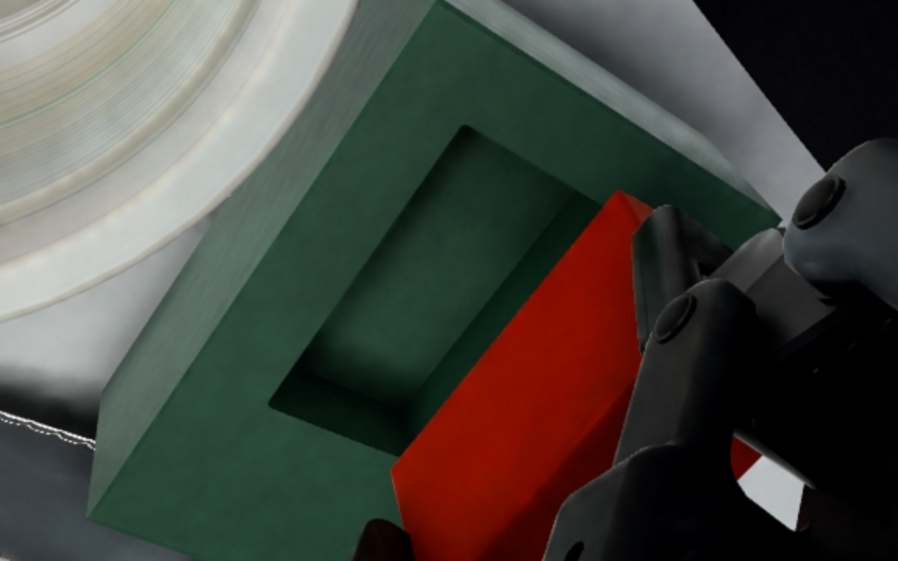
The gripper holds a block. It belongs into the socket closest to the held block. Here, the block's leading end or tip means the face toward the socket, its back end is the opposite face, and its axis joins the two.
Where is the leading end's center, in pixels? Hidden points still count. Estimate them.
[568, 364]
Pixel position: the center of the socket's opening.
[441, 309]
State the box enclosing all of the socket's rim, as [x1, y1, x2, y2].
[269, 125, 605, 458]
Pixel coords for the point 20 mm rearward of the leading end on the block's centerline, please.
[609, 455]
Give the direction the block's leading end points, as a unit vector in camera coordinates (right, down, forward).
[-0.30, -0.57, 0.77]
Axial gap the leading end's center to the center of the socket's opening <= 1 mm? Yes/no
no
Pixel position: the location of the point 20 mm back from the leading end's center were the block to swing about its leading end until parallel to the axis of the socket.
[605, 440]
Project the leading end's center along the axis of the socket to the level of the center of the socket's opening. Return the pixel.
[523, 269]
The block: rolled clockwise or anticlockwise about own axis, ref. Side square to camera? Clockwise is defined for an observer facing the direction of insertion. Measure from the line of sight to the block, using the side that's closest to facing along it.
anticlockwise
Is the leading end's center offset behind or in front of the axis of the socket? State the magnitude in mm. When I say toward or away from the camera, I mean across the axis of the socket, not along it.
in front, 1.2 mm
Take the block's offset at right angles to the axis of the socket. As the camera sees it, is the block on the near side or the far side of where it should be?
the near side
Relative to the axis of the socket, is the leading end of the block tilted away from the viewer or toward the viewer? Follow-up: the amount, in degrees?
toward, 8 degrees
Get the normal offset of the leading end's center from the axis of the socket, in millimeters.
15.8 mm
